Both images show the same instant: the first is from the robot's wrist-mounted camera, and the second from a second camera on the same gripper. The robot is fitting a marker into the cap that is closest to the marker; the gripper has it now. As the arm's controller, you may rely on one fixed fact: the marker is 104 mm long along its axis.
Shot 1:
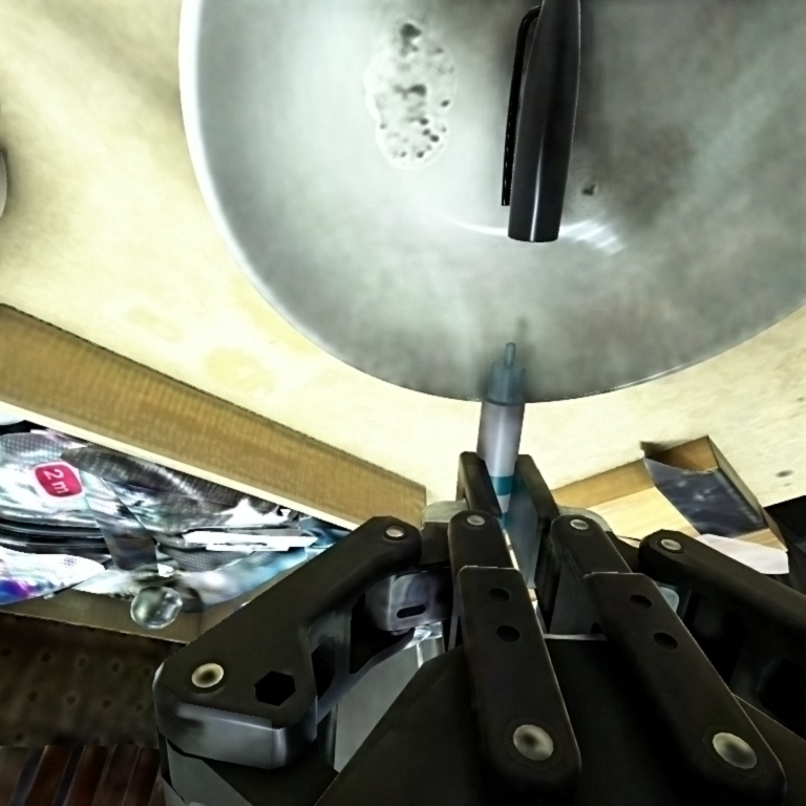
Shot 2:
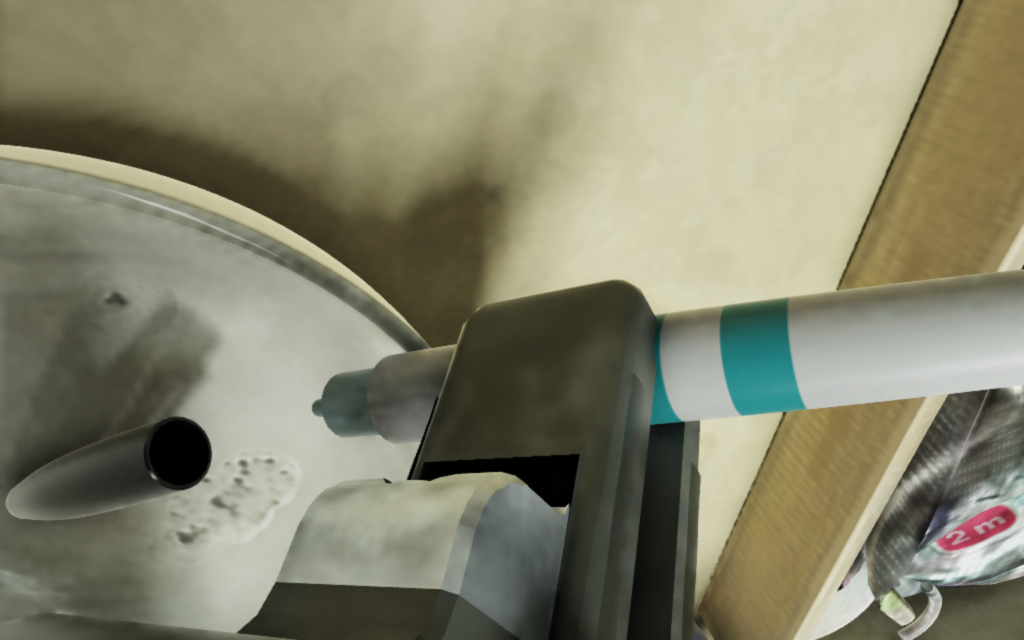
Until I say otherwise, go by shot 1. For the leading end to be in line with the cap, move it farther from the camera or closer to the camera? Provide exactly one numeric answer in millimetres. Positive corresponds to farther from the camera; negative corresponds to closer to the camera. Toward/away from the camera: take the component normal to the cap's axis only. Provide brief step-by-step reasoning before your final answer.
Shot 1: leading end at [511, 342], cap at [532, 237]
Shot 2: leading end at [314, 408], cap at [180, 452]
Let g be the gap along the axis, d the offset away from shot 1's camera, and s the offset to the right in shot 1
s ≈ -2.3 mm
In shot 1 it looks 27.6 mm out along the axis: 0.99 g - 0.17 d = 27.6
In shot 2 it looks -0.2 mm across the axis (down is positive): -0.83 d - 0.56 s = -0.2
Solving: g = 28.2 mm, d = 1.8 mm
So: -1.8

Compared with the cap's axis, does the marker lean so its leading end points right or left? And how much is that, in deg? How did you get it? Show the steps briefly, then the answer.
Leading end at [511, 342]
30 mm back along its center line: [498, 442]
If it were straight, that would be at [500, 436]
The difference has a component of 1.2 px left
At about 3.44 px/mm, that's 1.2 / 3.44 = 0.3 mm
Its rear end leans asin(0.3 / 30) = 1° that way, so its leading end points right
So: 1 deg right

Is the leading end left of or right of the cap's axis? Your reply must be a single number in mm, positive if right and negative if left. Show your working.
Leading end at [511, 342], cap at [532, 237]
Gap along the axis ≈ 28.3 mm
Pushed straight in, it lands at [522, 235]
Its miss has a component of 9.6 px left
Scale that way ≈ 4.09 px/mm
Offset = 9.6 / 4.09 = 2.3 mm
So: -2.3

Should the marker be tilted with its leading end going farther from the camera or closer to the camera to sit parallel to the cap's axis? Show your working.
Leading end at [511, 342]
30 mm back along its center line: [498, 442]
If it were straight, that would be at [500, 436]
The difference has a component of 7.7 px closer to the camera
At about 1.7 px/mm, that's 7.7 / 1.7 = 4.5 mm
Its rear end leans asin(4.5 / 30) = 9° that way, so its leading end points farther from the camera
So: Closer
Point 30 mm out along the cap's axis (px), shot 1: [518, 350]
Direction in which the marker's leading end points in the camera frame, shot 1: [0.06, -0.95, -0.32]
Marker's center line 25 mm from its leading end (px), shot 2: [446, 392]
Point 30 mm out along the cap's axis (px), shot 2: [309, 411]
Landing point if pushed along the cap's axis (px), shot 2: [195, 446]

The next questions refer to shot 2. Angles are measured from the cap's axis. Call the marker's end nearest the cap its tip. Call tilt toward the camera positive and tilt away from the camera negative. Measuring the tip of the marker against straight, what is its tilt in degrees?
-4°

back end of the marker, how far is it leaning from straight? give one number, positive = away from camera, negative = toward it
-4°
